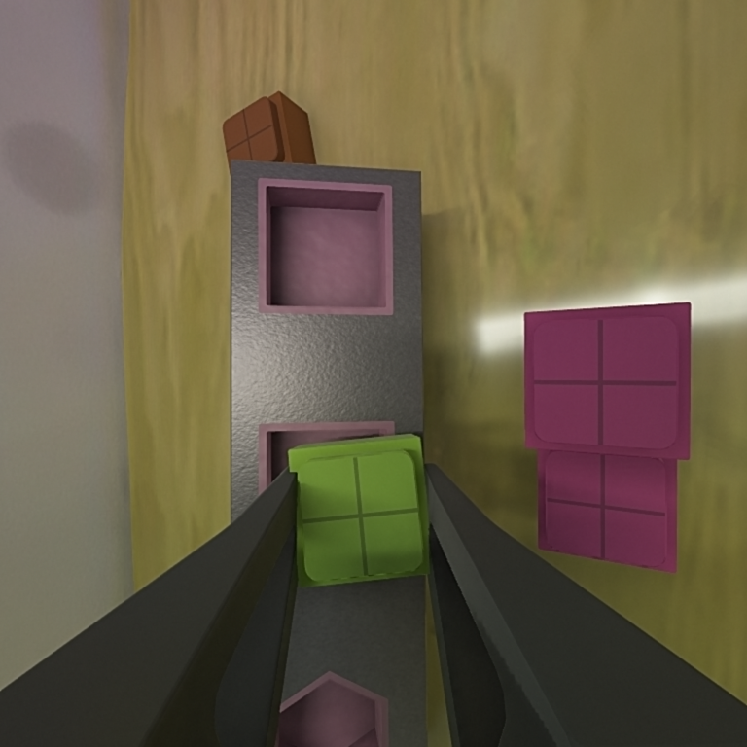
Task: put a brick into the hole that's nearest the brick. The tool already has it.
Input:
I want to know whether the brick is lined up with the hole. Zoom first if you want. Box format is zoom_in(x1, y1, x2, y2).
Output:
zoom_in(230, 320, 530, 620)
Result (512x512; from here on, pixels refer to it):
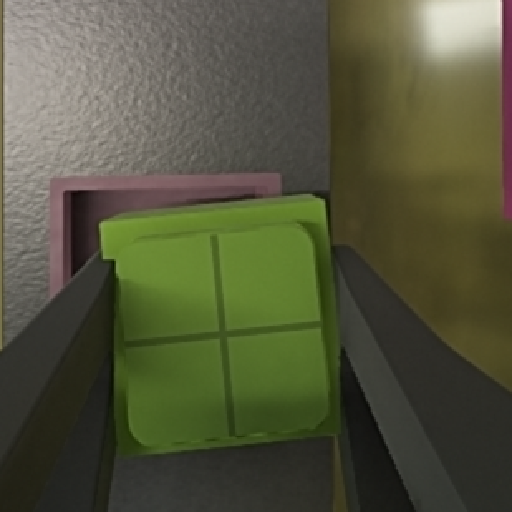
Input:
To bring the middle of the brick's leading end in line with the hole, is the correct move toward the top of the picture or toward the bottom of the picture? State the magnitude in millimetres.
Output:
0 mm
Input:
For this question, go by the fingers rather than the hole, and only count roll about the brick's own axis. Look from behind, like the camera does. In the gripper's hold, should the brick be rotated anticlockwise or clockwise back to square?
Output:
It should be rotated clockwise by 5 degrees.
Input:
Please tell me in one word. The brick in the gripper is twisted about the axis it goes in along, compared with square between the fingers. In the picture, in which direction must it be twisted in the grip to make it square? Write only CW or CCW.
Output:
CW
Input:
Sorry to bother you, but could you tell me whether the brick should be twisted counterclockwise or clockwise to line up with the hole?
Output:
Clockwise
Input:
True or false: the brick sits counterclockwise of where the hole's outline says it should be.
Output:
True.
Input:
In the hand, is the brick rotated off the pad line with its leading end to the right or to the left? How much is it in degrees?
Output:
0°
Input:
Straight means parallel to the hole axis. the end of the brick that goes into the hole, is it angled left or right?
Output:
right
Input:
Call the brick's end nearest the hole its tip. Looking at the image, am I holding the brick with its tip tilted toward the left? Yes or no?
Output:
No
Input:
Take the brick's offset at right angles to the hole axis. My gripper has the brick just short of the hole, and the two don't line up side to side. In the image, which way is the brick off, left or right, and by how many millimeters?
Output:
Right, 9 mm
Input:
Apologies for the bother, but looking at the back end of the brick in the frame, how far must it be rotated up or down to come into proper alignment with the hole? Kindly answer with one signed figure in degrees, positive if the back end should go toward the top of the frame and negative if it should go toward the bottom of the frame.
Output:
-4°
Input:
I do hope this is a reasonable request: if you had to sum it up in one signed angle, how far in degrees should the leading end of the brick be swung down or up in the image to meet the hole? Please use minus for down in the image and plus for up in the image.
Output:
+4°
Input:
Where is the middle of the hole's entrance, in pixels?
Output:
[168, 291]
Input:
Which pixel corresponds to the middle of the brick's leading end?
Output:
[225, 301]
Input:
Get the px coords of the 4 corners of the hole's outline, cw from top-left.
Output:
[62, 190], [268, 185], [270, 389], [62, 402]
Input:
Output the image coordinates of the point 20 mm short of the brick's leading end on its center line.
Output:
[223, 327]
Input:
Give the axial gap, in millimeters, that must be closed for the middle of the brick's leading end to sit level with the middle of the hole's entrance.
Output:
Unclear when looking along the axis: roughly 4 to 18 mm. A side view would help.
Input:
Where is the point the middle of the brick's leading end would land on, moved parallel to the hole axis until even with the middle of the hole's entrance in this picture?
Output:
[221, 292]
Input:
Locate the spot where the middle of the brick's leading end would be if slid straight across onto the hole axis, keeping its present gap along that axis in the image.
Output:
[169, 300]
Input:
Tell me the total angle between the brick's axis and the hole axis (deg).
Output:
8°
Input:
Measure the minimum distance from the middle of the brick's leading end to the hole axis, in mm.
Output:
9 mm
